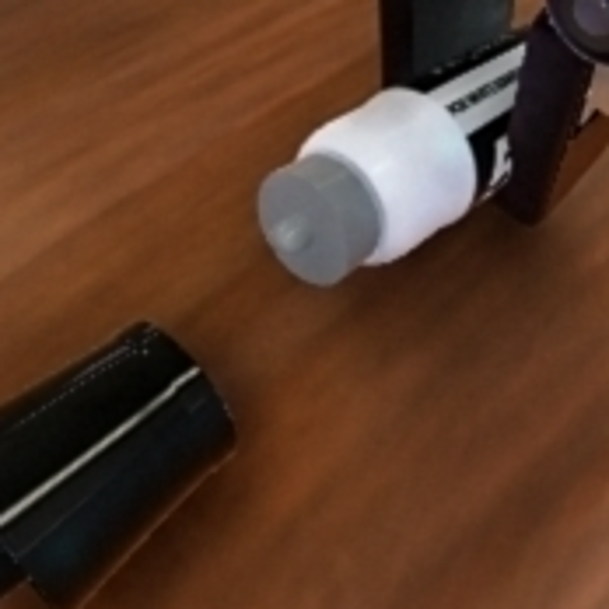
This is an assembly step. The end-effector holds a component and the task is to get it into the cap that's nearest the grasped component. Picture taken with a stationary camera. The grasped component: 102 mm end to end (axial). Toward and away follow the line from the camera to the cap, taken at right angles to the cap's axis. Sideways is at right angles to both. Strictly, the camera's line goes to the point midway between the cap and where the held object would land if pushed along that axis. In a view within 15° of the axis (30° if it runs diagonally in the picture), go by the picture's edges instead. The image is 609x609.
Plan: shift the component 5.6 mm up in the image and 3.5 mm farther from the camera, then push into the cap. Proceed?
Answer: No. That move goes the wrong way. Swing the component's tail end 4 deg closer to the camera, pivoting on its leading end. Shift the component 5.6 mm down in the image and 3.5 mm farther from the camera. Then slide it straight in.
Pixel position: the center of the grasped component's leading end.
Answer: [275, 246]
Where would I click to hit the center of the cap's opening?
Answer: [182, 388]
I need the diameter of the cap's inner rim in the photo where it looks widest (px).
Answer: 151 px
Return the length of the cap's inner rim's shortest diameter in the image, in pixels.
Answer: 46 px
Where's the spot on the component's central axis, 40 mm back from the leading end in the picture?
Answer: [491, 111]
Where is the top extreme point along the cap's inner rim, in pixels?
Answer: [137, 326]
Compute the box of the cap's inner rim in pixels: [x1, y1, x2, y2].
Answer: [135, 325, 234, 448]
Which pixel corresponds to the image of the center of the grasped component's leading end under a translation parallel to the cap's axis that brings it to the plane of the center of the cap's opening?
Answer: [155, 331]
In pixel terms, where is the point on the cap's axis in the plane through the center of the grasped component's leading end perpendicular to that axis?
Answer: [294, 301]
